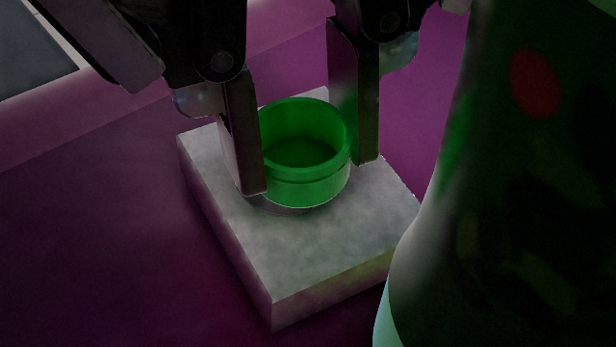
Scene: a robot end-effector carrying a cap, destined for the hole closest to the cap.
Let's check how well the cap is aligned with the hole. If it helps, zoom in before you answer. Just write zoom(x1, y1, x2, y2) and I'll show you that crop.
zoom(190, 70, 440, 320)
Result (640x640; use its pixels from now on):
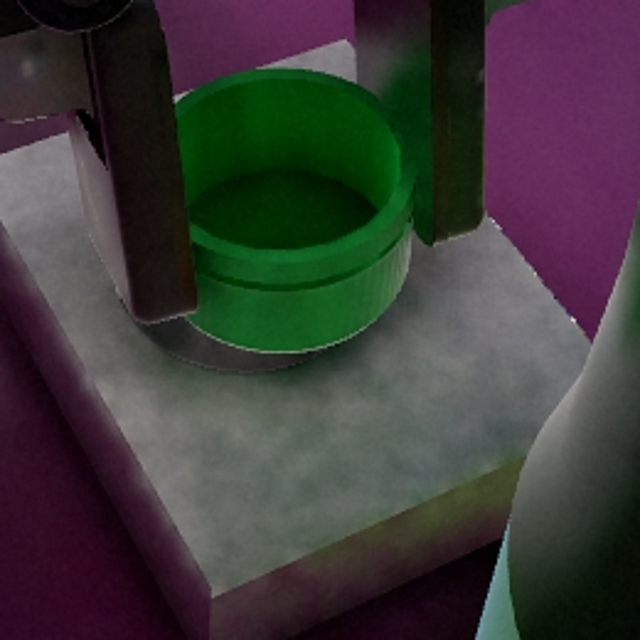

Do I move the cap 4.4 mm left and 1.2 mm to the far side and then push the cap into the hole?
Not yet. Swing the cap's upper end 3 deg right, pivoting on its bottom. Then make that move, and guide it straight in.
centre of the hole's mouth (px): (243, 268)
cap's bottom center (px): (281, 262)
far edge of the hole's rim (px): (250, 173)
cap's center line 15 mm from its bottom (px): (280, 169)
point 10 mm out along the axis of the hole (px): (246, 210)
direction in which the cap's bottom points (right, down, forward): [0.00, 0.66, 0.75]
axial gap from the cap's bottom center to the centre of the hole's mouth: 2.9 mm
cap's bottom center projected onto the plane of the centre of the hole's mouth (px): (280, 278)
